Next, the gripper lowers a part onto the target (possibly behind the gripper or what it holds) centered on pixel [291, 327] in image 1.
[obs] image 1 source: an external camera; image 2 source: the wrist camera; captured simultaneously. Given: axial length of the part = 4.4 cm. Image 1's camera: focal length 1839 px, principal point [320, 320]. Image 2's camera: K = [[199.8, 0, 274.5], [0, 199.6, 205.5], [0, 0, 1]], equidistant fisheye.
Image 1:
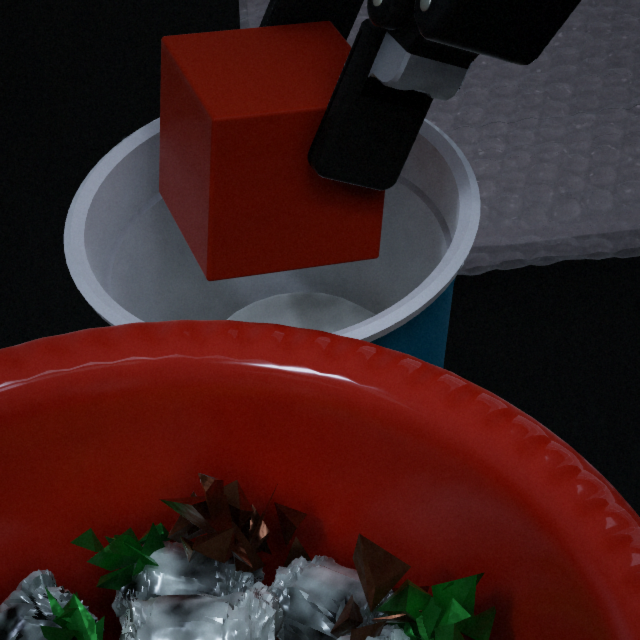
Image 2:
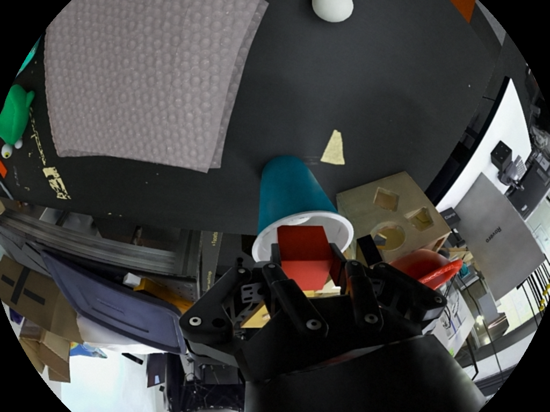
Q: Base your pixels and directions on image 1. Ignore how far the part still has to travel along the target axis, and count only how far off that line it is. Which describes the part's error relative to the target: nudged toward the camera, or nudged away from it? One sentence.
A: It's nudged away from the camera.
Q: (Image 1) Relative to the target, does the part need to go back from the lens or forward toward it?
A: Forward toward the lens, 5.0 mm.
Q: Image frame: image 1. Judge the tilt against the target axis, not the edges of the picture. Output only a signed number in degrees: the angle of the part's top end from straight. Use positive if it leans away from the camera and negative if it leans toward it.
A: 9
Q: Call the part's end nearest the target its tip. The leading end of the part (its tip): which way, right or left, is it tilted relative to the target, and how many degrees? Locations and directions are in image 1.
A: Left, 10°
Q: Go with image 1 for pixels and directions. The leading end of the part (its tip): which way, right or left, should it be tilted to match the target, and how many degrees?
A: Right, 10°
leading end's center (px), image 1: [266, 225]
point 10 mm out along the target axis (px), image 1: [287, 299]
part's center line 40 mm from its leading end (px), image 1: [274, 80]
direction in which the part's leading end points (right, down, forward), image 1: [-0.06, 0.83, 0.56]
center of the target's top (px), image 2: [296, 217]
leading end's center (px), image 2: [297, 242]
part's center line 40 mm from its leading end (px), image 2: [302, 274]
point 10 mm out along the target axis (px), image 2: [298, 224]
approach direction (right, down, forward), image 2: [-0.13, -0.70, 0.70]
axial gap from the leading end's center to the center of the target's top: 31.4 mm
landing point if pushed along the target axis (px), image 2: [291, 218]
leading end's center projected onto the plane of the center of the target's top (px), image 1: [279, 316]
